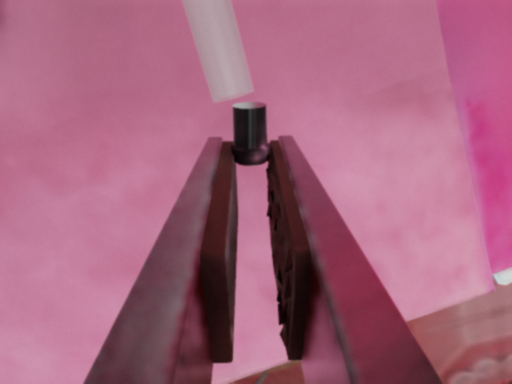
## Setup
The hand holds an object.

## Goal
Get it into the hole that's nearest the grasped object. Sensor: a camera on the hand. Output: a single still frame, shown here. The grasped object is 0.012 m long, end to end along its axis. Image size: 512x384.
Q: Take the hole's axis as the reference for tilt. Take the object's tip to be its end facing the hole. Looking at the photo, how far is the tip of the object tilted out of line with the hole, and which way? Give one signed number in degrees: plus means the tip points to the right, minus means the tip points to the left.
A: 13°
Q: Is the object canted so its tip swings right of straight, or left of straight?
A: Right
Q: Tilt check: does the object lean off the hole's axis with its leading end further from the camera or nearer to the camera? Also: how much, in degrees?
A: 4° nearer
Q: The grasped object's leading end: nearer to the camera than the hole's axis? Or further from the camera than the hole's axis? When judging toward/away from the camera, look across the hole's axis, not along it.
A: Nearer
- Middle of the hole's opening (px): [233, 96]
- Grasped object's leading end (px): [249, 105]
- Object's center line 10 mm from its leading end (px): [250, 151]
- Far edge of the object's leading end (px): [248, 101]
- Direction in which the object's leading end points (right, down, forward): [-0.03, -0.90, -0.44]
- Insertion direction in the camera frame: [-0.25, -0.89, -0.39]
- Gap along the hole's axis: 2 mm
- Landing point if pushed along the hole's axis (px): [246, 96]
